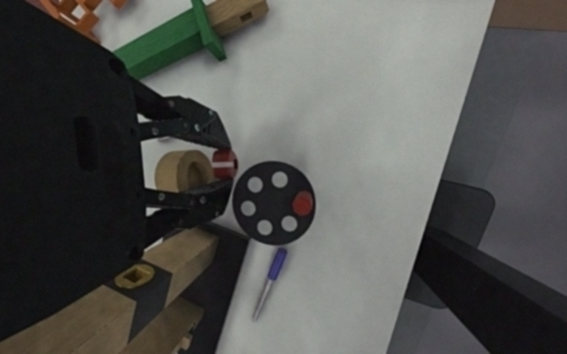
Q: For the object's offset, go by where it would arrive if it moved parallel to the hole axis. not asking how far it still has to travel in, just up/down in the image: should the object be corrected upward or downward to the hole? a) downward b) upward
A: a

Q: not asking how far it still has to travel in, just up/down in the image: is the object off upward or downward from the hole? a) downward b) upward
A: b

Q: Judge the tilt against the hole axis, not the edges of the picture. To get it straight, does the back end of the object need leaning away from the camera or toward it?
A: Toward the camera

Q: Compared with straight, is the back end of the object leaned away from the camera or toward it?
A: Away from the camera

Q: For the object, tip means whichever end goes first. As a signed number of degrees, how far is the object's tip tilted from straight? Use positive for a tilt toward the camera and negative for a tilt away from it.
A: +7°
